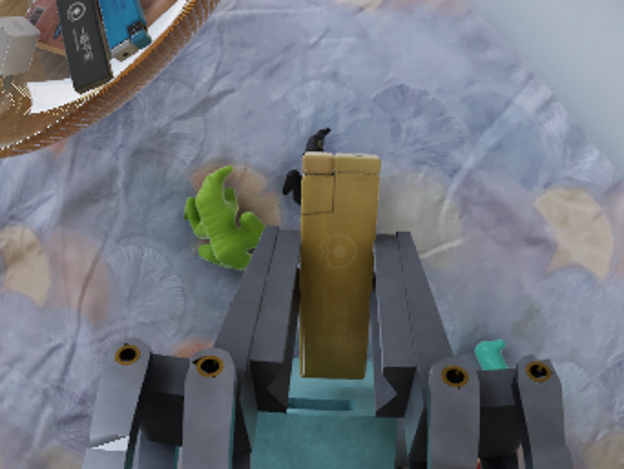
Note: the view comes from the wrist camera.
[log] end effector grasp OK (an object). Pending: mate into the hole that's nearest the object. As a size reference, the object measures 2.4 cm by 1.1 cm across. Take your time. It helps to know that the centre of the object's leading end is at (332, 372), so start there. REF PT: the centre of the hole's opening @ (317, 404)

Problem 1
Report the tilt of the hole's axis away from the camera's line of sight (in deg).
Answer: 72
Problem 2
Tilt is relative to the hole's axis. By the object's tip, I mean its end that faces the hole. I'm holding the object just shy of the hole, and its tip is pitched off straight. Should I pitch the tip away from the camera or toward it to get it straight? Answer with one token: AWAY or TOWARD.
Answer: TOWARD
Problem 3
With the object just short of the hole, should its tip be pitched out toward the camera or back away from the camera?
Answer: Out toward the camera
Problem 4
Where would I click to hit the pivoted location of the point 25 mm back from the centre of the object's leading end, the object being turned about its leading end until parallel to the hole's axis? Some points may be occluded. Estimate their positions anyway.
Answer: (333, 306)
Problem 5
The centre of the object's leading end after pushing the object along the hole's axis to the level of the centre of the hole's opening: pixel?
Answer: (332, 392)
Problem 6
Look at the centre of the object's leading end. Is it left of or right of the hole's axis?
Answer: Right
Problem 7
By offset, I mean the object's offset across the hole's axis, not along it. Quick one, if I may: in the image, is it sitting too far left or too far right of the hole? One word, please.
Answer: right
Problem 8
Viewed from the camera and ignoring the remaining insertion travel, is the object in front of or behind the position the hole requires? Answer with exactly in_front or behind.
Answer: behind
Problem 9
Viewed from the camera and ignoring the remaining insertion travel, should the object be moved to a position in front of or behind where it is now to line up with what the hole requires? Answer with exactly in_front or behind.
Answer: in_front
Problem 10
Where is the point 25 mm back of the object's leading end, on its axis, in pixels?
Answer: (334, 313)
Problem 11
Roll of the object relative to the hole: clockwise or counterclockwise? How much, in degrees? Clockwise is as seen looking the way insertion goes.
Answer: 4° counterclockwise
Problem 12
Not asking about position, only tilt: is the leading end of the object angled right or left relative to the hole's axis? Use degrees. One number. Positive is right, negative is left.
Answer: -1
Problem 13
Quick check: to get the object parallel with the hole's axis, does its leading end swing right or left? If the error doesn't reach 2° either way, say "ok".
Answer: ok
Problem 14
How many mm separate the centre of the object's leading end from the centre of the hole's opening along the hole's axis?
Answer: 8 mm
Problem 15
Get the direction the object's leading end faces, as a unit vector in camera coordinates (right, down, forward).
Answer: [-0.05, 0.97, 0.23]
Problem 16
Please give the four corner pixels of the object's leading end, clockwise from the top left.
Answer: (301, 363), (363, 365), (365, 381), (299, 379)
